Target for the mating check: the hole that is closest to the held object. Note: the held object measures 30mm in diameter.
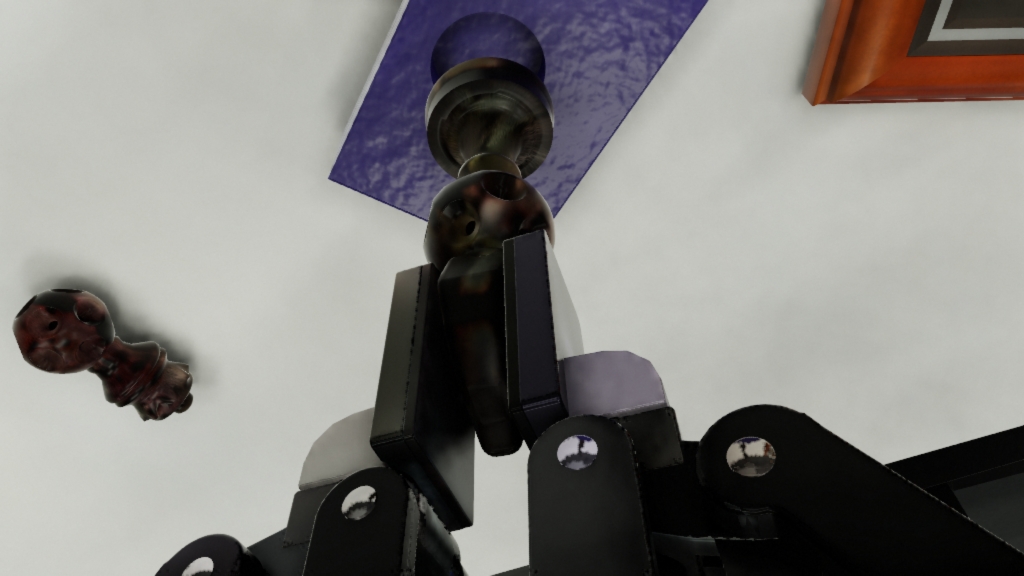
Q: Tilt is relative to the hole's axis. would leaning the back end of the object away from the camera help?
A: no
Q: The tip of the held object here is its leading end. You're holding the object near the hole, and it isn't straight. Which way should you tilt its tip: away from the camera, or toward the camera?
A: away
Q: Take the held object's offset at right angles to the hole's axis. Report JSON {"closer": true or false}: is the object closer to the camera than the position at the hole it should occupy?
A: {"closer": true}
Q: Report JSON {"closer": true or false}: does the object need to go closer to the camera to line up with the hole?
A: {"closer": false}
